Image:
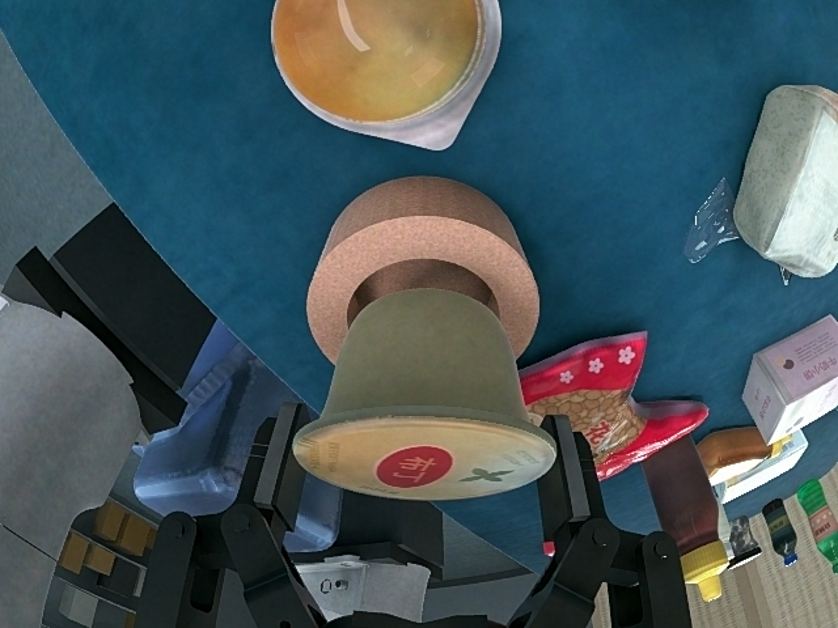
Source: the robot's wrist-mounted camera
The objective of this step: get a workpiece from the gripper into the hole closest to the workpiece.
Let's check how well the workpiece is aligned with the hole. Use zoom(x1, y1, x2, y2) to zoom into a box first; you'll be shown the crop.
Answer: zoom(200, 50, 670, 520)
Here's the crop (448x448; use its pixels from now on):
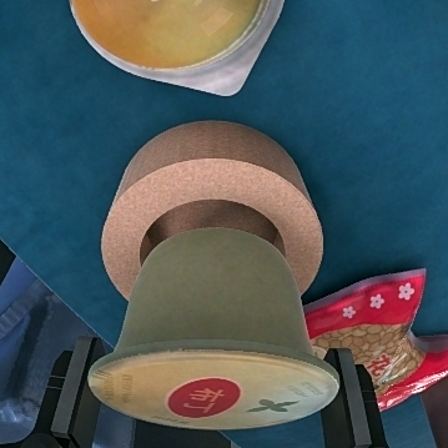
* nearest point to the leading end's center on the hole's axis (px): (212, 293)
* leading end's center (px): (216, 273)
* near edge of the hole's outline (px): (211, 199)
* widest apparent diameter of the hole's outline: 145 px
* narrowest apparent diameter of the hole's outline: 111 px
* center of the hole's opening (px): (212, 261)
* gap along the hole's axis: 19.1 mm

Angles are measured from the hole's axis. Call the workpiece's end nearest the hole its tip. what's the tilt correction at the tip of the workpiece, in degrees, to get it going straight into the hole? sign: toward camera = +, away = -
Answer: -10°
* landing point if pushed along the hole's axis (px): (215, 242)

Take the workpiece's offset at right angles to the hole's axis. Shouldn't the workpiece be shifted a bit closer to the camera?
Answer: No
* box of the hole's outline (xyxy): [139, 199, 284, 310]
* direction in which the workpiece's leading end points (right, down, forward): [0.03, -0.77, 0.64]
